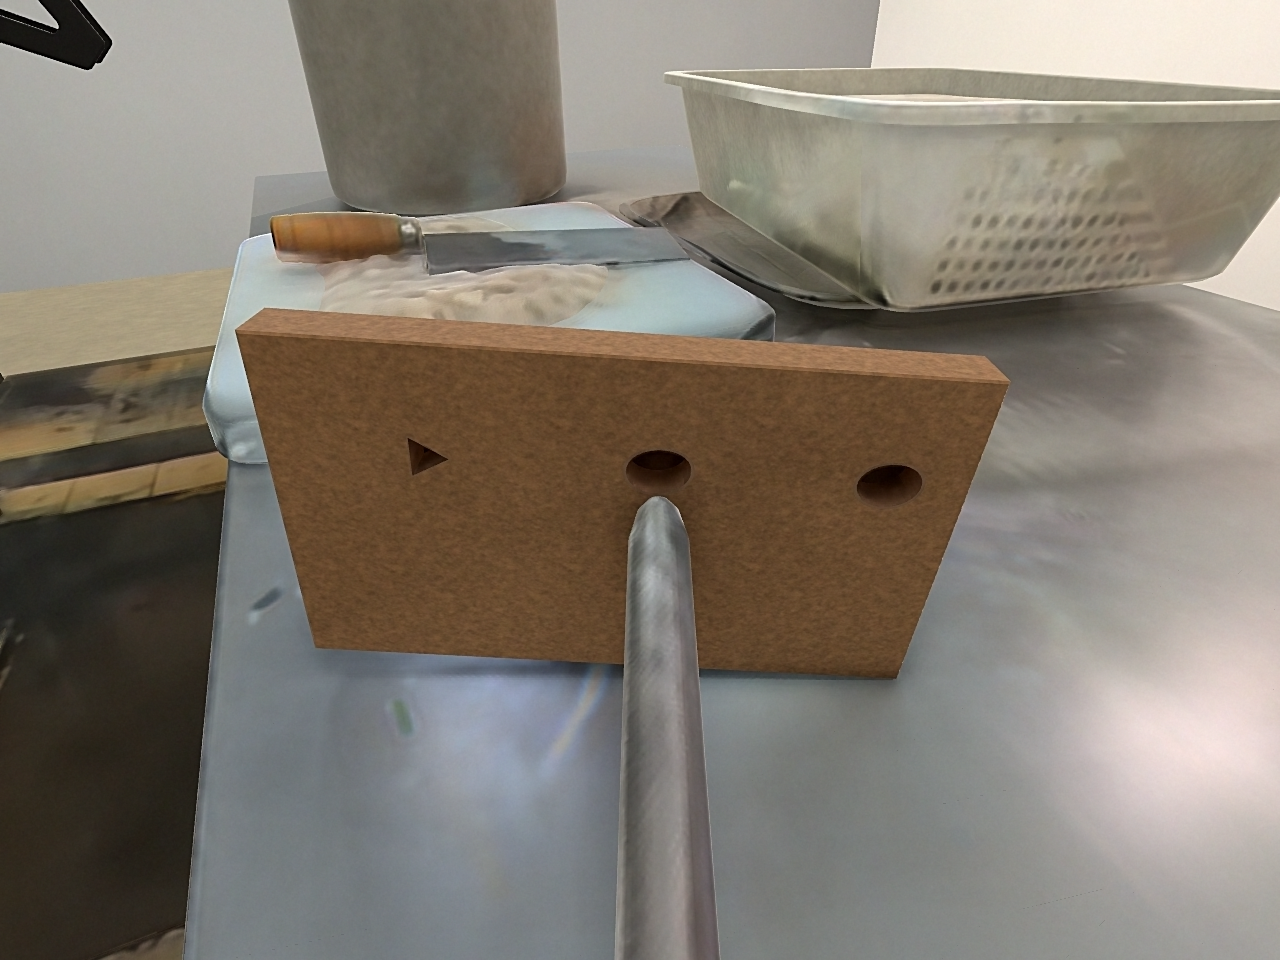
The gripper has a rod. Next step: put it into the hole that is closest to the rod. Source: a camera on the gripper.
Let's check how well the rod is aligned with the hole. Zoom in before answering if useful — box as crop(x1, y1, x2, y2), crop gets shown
crop(510, 400, 770, 660)
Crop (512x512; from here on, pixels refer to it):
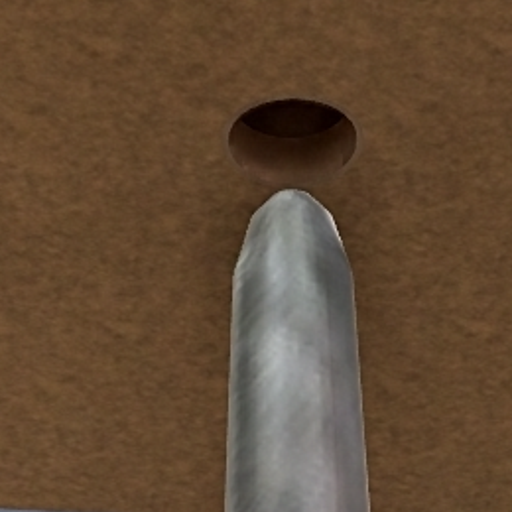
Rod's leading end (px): (291, 201)
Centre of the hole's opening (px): (292, 142)
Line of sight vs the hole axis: 32.1°
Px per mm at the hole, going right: 7.3
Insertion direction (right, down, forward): [0.01, -0.54, 0.84]
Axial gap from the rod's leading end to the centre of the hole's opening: 13.6 mm
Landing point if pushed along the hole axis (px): (289, 145)
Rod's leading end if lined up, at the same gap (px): (293, 198)
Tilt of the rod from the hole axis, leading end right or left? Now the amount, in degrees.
0.0°
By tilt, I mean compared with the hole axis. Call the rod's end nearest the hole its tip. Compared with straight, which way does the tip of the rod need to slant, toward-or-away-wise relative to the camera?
Away from the camera
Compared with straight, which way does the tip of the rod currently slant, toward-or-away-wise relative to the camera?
Toward the camera
